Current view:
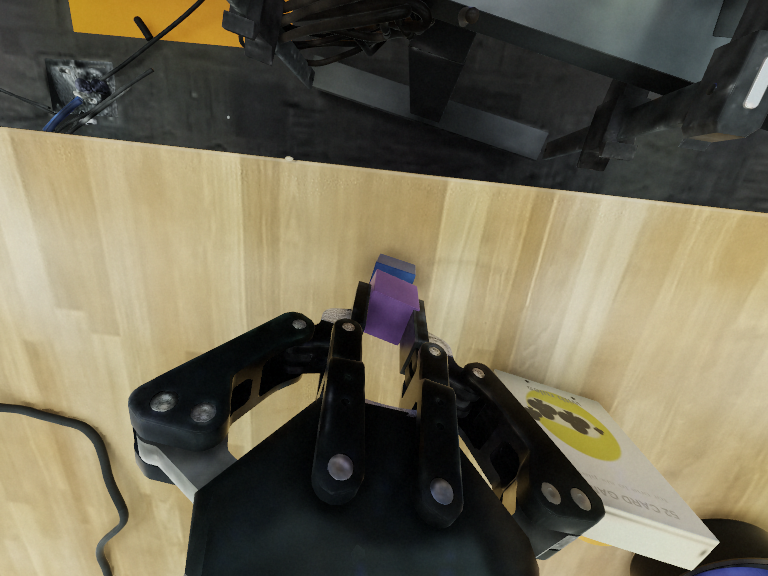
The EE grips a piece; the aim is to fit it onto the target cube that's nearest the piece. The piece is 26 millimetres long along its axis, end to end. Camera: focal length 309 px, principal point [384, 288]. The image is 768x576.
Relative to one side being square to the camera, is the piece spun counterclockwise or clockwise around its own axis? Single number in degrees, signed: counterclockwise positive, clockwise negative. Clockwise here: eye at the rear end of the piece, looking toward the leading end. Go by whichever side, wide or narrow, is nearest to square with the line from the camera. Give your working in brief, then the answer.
Across its leading end, its midline runs from [367, 286] to [407, 303]
Square to the camera, that would run from [366, 293] to [409, 296]
So it's rolled about 23° clockwise
Answer: -23
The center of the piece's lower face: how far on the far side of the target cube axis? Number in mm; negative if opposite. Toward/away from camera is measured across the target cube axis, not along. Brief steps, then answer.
Leading end at [387, 294], target cube at [389, 287]
Gap along the axis ≈ 11.6 mm
Pushed straight on, it lands at [389, 288]
Its miss has a component of 1.4 px away from the camera
Scale that way ≈ 1.53 px/mm
Offset = 1.4 / 1.53 = 0.9 mm
Answer: +0.9
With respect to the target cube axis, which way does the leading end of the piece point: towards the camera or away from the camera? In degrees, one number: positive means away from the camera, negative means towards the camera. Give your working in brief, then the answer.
If it were straight, the piece would be seen about 20° from end-on
It's seen about 30° from end-on
Its rear end leans 30 - 20 = 10° away from the camera, so its leading end points towards the camera
Answer: -10
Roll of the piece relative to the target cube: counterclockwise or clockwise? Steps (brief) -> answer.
Across its leading end, its midline runs from [367, 286] to [407, 303]
Matched to the target cube, that would run from [366, 288] to [408, 301]
So it's rolled about 8° clockwise
Answer: clockwise
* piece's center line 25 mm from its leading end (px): [386, 319]
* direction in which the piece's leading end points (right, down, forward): [0.04, -0.48, 0.88]
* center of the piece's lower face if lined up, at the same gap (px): [387, 293]
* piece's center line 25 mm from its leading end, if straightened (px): [383, 311]
